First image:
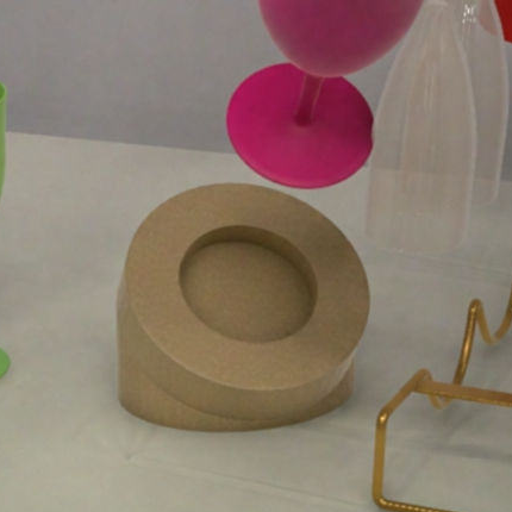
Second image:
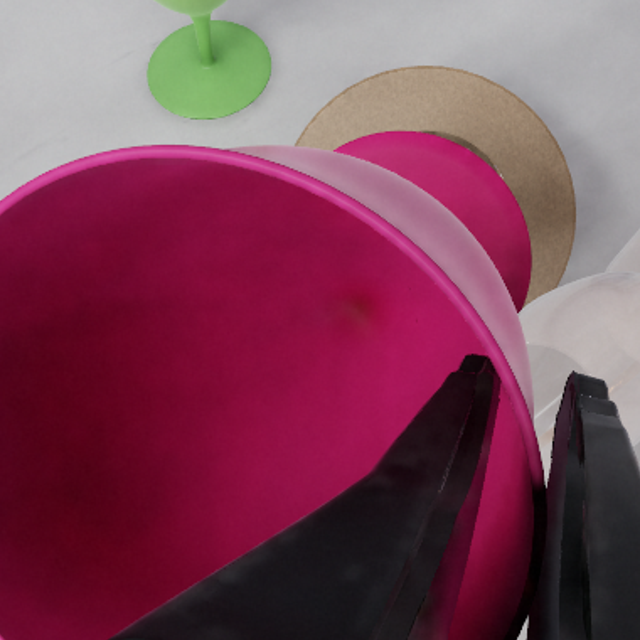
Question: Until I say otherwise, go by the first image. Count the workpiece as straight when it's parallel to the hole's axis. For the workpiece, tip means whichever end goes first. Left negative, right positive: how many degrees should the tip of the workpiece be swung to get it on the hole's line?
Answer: -3°
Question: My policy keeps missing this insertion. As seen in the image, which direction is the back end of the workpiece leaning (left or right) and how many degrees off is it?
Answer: Left, 3 degrees
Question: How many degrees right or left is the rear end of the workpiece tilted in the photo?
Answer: 3° left.
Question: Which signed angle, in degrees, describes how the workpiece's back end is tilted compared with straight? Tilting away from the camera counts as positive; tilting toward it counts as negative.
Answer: -5°
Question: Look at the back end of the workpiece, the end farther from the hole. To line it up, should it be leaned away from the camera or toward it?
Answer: Away
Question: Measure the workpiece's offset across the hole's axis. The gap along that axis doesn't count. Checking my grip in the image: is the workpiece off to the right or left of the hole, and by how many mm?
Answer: Left, 1.9 mm
